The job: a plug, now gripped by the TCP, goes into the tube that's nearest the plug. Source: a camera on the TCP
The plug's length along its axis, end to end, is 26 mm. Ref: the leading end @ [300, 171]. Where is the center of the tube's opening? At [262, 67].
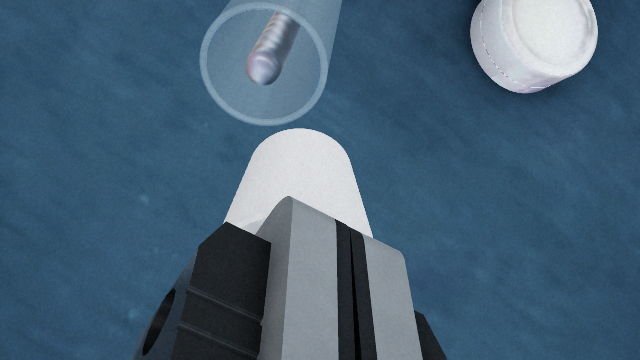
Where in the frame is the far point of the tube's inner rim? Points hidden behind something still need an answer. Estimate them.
[249, 118]
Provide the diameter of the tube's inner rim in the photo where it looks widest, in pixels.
115
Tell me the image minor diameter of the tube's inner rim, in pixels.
107
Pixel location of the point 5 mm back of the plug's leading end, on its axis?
[299, 190]
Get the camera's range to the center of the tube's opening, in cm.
11.5 cm
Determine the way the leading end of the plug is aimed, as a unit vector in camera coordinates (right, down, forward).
[0.00, -0.53, 0.85]
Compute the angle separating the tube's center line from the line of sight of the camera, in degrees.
21
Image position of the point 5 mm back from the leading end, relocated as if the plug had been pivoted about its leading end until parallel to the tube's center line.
[297, 188]
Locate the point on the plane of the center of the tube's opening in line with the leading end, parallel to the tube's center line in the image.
[309, 125]
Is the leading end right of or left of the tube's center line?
Right
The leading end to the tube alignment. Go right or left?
Left
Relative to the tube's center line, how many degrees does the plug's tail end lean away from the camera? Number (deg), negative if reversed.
2
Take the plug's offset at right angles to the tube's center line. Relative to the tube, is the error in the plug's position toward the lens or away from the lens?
Away from the lens
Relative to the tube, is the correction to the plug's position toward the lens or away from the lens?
Toward the lens
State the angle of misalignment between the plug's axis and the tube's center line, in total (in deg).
5
